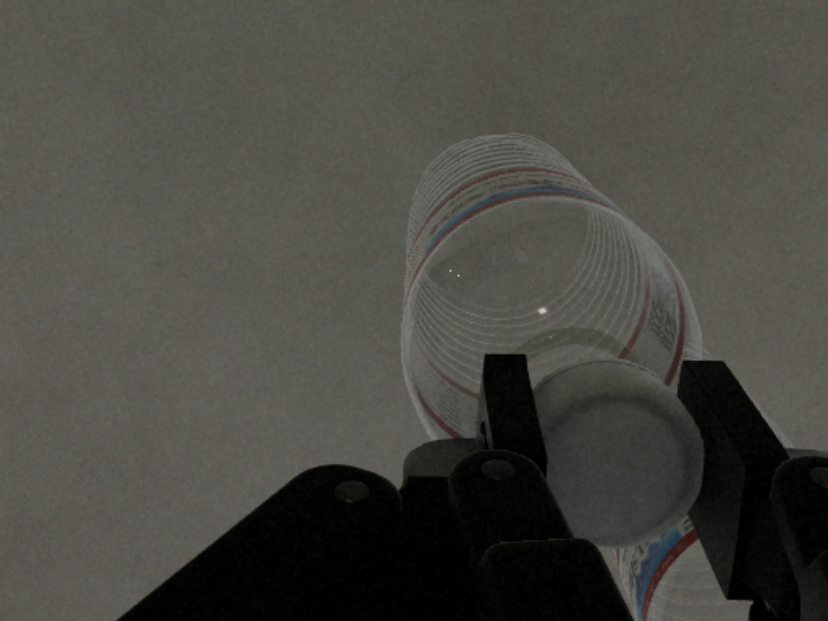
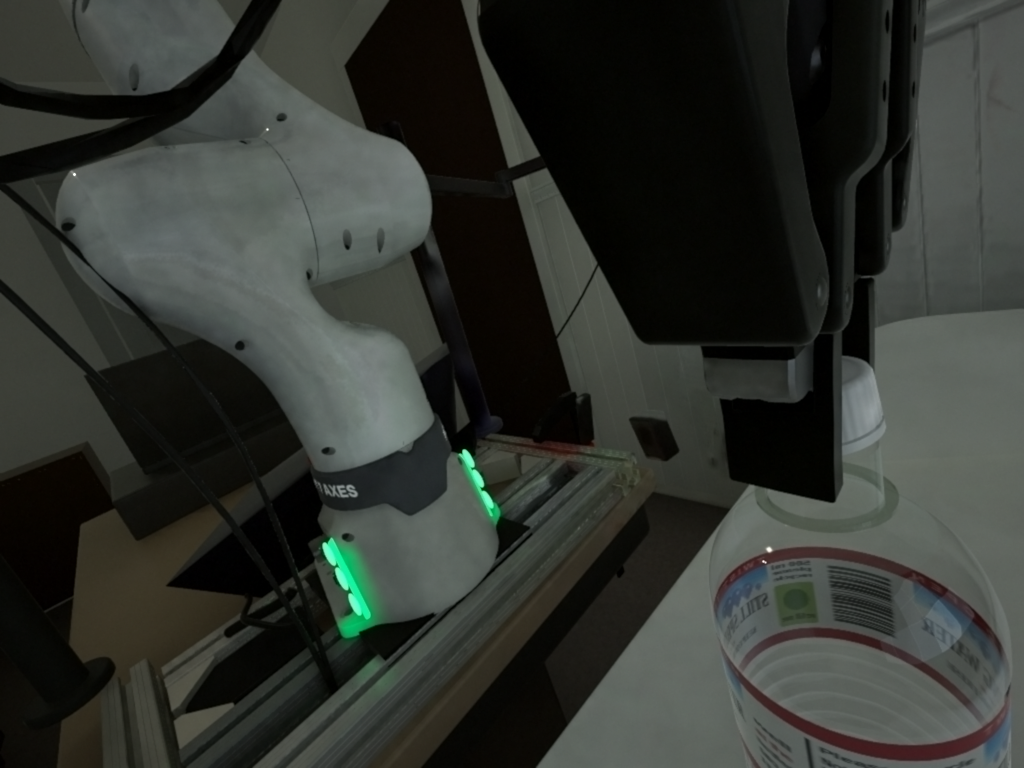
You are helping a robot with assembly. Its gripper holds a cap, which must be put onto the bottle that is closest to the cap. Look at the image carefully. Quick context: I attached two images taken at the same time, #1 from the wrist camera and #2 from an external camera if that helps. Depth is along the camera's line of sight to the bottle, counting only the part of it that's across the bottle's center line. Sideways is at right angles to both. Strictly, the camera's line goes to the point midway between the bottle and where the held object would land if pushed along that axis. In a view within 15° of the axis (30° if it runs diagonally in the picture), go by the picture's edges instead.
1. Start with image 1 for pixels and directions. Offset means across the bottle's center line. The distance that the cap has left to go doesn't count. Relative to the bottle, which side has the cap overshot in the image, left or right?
Right
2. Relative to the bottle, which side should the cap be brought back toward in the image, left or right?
Left
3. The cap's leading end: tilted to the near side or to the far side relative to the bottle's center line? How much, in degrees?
4.4° to the far side
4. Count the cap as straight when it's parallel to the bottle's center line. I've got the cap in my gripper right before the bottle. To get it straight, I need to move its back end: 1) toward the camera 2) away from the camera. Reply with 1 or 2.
2
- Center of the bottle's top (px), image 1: [571, 407]
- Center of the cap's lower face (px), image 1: [599, 438]
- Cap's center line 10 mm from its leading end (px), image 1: [610, 459]
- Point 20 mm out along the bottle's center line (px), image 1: [589, 454]
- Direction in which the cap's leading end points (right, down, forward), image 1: [0.01, -0.20, 0.98]
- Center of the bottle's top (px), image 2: [820, 489]
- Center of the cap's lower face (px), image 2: [812, 430]
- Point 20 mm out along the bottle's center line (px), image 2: [811, 417]
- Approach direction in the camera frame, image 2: [0.29, 0.92, 0.26]
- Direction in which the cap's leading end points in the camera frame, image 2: [0.35, 0.91, 0.21]
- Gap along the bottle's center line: 15.3 mm
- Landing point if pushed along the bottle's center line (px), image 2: [819, 484]
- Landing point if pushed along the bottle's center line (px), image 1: [584, 403]
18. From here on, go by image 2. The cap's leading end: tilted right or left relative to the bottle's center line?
Right
